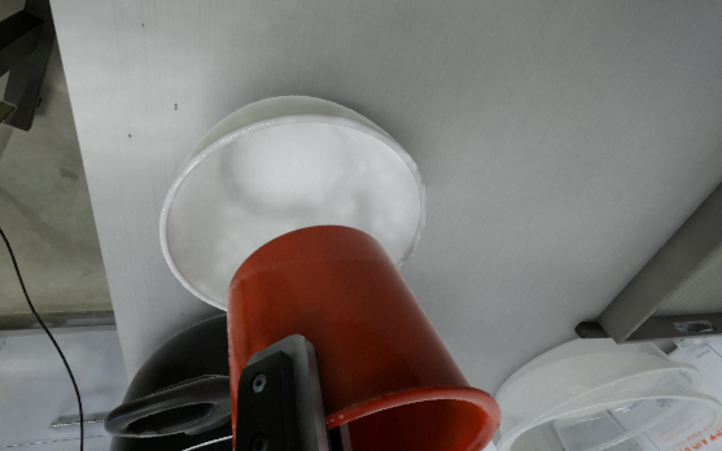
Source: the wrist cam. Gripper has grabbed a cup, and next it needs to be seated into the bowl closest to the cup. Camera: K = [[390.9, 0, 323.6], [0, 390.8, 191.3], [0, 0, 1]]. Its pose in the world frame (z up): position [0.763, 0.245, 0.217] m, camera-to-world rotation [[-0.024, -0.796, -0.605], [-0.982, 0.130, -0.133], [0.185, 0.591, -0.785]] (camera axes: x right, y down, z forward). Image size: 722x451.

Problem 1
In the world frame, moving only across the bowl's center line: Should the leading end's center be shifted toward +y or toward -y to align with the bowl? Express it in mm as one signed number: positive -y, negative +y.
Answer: -1
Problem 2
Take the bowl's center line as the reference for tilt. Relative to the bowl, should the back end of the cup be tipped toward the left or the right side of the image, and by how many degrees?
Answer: Toward the left side, 5 degrees
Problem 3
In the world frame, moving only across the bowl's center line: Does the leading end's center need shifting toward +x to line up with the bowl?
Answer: yes
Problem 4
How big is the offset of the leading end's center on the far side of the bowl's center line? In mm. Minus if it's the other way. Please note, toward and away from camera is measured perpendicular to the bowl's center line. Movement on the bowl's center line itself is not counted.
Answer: 13
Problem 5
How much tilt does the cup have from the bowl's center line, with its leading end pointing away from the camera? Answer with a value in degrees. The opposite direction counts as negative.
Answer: 1
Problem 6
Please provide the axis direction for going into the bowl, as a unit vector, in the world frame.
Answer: [0.00, 0.00, -1.00]
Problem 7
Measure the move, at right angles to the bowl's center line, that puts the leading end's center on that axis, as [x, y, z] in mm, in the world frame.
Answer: [13.4, 0.9, 0.0]
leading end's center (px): [310, 286]
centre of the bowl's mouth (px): [301, 237]
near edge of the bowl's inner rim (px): [278, 125]
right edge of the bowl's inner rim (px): [422, 212]
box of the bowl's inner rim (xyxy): [167, 123, 421, 316]
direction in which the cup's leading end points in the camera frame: [-0.27, -0.56, 0.79]
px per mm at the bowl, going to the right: 2.0
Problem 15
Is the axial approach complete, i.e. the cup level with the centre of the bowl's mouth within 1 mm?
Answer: no
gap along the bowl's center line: 20 mm
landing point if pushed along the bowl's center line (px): [304, 256]
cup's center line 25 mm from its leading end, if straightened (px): [319, 332]
